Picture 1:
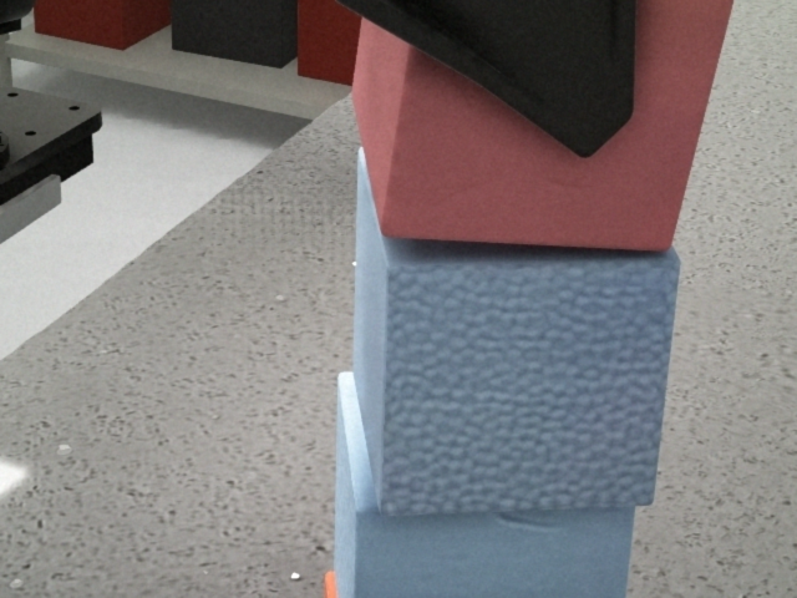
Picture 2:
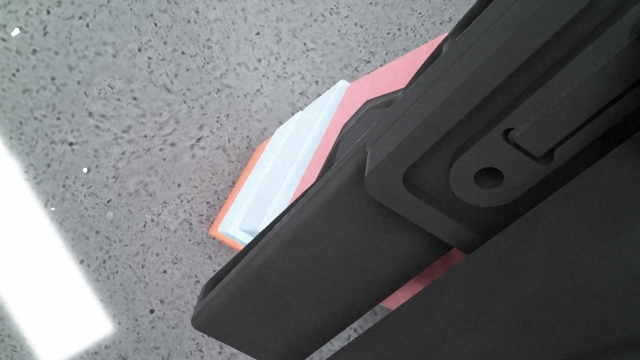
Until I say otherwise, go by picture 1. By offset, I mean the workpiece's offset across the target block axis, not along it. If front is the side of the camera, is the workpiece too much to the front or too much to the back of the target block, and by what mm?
Too much to the front, 1 mm.
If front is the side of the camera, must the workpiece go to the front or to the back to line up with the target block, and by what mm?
To the back, 1 mm.
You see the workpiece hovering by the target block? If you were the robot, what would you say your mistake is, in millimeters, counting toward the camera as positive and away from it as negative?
+1 mm
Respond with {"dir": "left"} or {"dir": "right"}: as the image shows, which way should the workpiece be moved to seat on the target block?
{"dir": "right"}
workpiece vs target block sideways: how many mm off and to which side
2 mm, left
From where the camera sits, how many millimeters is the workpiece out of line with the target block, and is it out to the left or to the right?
2 mm, to the left
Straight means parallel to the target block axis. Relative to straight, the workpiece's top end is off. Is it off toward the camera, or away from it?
toward
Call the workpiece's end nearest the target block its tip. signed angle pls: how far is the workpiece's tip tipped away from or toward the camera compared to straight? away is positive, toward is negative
+6°
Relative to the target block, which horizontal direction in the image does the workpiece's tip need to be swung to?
Right
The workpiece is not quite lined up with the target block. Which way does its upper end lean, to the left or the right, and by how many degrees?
To the right, 7°
